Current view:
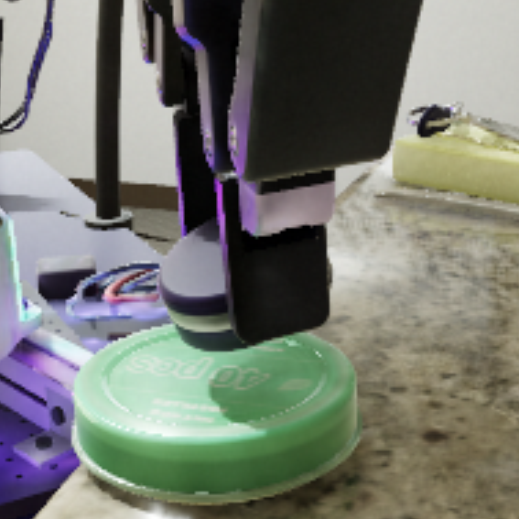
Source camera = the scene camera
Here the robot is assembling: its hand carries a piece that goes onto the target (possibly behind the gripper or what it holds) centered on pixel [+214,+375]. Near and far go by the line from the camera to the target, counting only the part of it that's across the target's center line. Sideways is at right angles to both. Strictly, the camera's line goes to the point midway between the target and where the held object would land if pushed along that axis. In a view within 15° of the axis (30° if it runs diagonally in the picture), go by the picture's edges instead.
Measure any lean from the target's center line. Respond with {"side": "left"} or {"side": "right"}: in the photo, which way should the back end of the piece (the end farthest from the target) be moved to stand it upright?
{"side": "right"}

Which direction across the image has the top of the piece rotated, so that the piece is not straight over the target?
Left

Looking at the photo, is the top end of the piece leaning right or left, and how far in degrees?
Left, 19.4°

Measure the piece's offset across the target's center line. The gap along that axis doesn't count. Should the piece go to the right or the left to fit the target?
It should go to the left.

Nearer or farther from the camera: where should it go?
nearer

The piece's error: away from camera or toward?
Away from the camera.

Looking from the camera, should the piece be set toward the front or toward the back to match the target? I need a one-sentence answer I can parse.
It should be set toward the front.

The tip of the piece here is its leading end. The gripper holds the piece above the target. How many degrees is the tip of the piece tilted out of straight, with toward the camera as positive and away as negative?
-11.6°

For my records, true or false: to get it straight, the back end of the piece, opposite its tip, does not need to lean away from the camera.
False

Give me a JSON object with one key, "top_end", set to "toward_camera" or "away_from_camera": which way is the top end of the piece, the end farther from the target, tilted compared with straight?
{"top_end": "toward_camera"}
